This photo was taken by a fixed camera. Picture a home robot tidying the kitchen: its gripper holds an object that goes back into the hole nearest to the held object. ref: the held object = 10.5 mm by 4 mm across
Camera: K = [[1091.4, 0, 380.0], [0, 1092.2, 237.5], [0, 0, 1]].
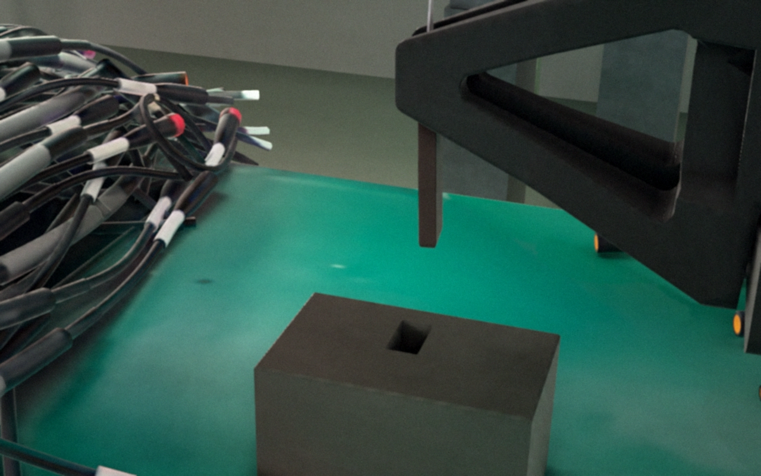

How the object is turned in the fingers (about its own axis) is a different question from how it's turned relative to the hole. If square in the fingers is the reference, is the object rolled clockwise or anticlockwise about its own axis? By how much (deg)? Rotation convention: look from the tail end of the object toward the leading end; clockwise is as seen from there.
anticlockwise, 6°
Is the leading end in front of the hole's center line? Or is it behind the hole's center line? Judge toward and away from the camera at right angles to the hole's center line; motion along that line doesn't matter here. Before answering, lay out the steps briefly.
Leading end at (430, 240), hole at (409, 336)
Gap along the axis ≈ 26.1 mm
Pushed straight in, it lands at (426, 340)
Its miss has a component of 2.7 px toward the viewer
Scale that way ≈ 2.15 px/mm
Offset = 2.7 / 2.15 = 1.3 mm
So: in front
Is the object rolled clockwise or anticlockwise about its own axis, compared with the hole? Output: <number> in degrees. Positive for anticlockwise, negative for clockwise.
6
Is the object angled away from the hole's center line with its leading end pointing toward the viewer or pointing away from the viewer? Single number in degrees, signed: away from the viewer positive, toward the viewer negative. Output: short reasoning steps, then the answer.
If it were straight, the object would be seen about 65° from end-on
It's seen about 65° from end-on
Its tail end leans 65 - 65 = 0°
So: 0
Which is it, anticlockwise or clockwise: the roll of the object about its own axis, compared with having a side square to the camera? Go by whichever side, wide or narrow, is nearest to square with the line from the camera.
clockwise
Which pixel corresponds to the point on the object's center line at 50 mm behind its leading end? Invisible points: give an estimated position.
(430, 21)
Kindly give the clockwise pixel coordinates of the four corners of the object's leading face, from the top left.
(425, 230), (442, 231), (435, 251), (418, 250)
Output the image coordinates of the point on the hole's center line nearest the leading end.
(413, 237)
